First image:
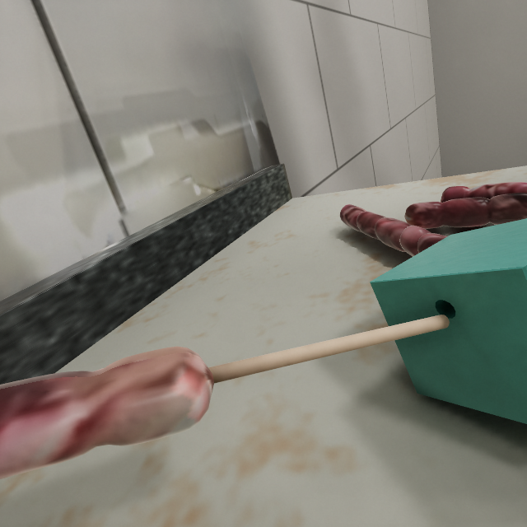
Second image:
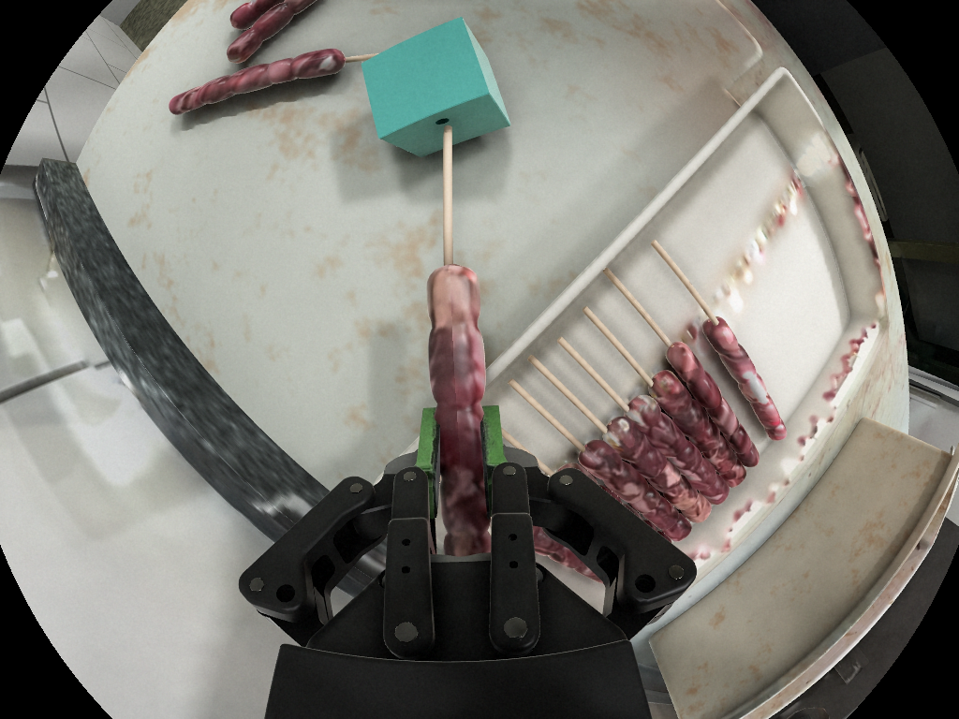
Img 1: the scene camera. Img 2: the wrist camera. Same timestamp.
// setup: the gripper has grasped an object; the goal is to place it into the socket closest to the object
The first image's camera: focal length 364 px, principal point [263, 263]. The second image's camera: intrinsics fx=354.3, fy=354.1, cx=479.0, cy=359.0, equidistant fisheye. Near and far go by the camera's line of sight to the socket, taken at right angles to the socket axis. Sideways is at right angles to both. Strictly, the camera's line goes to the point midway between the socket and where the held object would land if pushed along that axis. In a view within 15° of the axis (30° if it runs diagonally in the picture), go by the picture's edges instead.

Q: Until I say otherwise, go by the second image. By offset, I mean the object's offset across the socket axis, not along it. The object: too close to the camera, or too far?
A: Too far
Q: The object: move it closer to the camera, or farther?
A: Closer
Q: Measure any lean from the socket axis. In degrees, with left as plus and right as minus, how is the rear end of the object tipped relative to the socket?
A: +12°
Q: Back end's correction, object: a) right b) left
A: a
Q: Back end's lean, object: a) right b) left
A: b
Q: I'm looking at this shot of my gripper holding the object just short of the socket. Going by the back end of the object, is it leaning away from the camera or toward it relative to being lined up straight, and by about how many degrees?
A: Toward the camera, 12°
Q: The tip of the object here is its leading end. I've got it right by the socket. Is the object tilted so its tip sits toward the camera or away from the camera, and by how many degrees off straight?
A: Tip away from the camera, 12°
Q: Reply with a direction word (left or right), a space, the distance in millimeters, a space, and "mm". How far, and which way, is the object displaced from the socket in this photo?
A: right 1.8 mm
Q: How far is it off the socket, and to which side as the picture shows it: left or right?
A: 1.8 mm to the right
